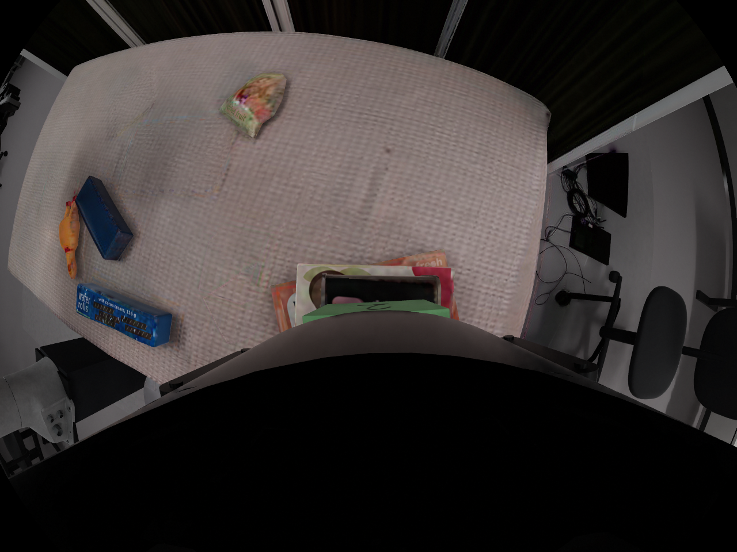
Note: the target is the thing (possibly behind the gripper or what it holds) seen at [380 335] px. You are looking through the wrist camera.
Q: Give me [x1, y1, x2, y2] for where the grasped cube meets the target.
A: [300, 240, 560, 500]
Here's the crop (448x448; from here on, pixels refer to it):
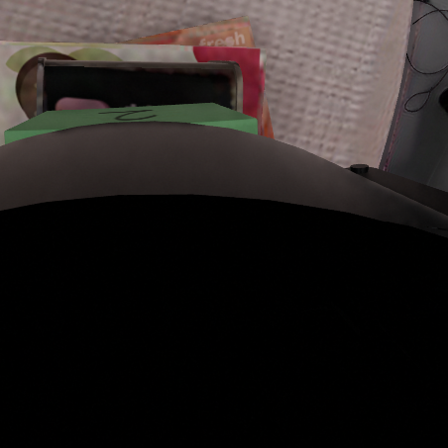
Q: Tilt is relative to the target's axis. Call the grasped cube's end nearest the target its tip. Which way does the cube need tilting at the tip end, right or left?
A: Left
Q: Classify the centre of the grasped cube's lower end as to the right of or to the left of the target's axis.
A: Left
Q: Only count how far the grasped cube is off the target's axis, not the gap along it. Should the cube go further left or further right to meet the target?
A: right
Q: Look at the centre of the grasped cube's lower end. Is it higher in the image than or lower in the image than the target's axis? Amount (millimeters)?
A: 8.8 mm lower
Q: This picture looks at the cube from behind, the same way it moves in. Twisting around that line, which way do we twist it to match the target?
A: Clockwise.
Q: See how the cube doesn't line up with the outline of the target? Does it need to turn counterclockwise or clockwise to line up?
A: clockwise
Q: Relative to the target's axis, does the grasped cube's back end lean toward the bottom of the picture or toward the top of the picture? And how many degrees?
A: 1° up
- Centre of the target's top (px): [139, 164]
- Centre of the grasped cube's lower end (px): [133, 189]
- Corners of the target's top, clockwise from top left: [35, 72], [243, 75], [234, 246], [36, 247]
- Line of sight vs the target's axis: 13°
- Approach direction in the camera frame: [-0.03, 0.00, 1.00]
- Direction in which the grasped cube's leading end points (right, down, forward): [0.02, 0.02, 1.00]
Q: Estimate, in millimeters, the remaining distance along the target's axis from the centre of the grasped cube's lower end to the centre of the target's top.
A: Hard to tell when looking along the axis: probably 1 to 24 mm. A look from the side would help.
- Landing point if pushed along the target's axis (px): [132, 184]
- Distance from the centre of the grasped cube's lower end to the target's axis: 9.2 mm
